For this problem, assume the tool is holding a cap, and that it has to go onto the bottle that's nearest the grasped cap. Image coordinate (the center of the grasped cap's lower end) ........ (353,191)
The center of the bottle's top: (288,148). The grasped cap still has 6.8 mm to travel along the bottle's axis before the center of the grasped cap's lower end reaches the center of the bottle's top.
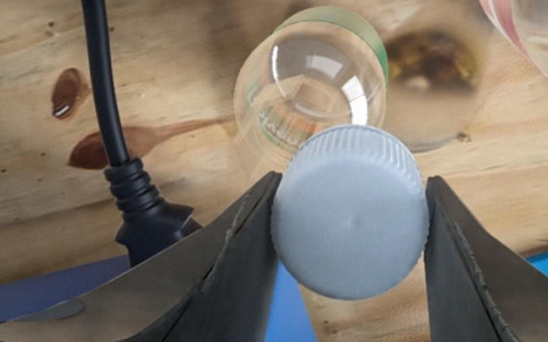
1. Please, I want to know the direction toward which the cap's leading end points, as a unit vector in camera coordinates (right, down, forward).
[-0.01, -0.16, 0.99]
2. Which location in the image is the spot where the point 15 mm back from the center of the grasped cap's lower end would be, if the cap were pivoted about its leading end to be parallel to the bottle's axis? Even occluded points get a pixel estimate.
(349,220)
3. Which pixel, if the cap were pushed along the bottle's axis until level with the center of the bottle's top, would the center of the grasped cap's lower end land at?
(354,180)
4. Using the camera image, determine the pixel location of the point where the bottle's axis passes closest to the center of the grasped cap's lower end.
(283,158)
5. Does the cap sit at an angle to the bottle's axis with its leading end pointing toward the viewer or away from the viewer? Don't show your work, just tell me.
away
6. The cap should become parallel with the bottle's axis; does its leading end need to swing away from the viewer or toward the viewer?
toward
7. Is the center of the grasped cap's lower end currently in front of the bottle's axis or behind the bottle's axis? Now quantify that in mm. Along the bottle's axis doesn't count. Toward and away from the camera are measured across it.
3.4 mm behind
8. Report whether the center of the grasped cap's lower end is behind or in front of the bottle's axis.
behind
